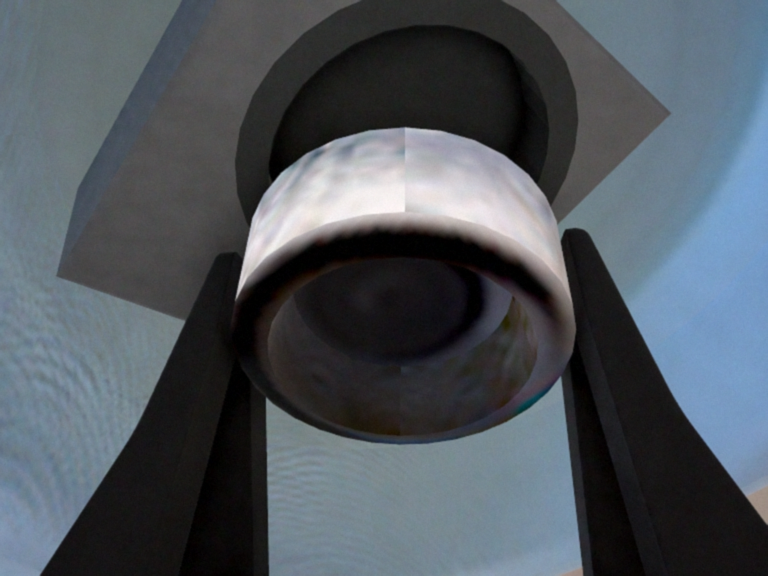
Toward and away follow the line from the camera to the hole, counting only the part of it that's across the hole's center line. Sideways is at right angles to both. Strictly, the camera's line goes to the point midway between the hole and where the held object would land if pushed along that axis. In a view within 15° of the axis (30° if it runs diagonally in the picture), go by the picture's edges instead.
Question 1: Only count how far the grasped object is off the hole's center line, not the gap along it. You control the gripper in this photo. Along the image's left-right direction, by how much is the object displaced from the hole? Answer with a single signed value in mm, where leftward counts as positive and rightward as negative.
+8.9 mm
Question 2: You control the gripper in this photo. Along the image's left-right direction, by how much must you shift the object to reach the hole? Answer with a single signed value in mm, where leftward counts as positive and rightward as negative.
-8.9 mm
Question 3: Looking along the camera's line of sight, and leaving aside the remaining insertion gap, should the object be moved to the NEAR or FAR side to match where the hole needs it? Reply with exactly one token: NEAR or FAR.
NEAR
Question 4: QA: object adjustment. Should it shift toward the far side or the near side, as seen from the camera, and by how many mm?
Near side, 4.4 mm
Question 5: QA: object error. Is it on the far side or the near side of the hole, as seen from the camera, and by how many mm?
Far side, 4.4 mm
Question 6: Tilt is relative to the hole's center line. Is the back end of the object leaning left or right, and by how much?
Left, 14°
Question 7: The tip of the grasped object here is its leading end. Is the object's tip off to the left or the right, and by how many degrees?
The right, 14°
